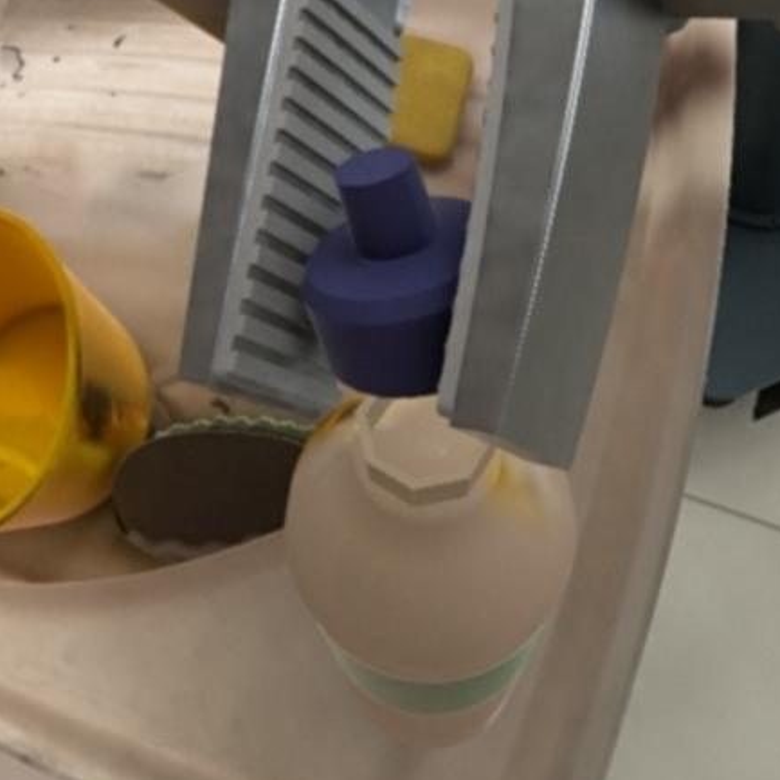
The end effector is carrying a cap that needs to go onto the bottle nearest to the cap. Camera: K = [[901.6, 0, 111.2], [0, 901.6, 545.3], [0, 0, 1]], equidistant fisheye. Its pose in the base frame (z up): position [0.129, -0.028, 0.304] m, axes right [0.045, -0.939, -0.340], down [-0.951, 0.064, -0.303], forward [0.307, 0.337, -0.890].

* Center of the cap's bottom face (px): (425, 330)
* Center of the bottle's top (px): (425, 422)
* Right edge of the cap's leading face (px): (528, 310)
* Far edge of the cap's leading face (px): (428, 274)
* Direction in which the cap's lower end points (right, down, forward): [0.43, 0.66, 0.62]
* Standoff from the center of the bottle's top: 20 mm
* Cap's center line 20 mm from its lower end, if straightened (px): (416, 227)
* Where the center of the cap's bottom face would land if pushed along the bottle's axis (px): (430, 406)

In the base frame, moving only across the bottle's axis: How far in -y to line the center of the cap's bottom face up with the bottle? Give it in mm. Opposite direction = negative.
-1

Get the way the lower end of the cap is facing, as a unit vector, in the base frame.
[-0.41, -0.16, -0.90]

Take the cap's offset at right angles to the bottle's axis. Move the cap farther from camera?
No

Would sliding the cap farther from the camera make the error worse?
Yes

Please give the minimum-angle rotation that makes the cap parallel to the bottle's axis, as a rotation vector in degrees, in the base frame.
[9, -25, 0]

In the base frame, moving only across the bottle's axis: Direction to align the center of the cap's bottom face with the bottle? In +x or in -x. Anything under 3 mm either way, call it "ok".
ok

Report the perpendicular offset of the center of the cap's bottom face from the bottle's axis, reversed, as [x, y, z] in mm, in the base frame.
[-2.3, 1.0, 0.0]

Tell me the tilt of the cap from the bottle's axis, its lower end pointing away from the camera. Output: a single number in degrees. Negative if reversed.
-24

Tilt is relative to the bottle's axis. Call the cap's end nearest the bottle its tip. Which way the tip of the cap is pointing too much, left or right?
It points too much to the right.

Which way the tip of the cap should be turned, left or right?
It should be turned to the left.
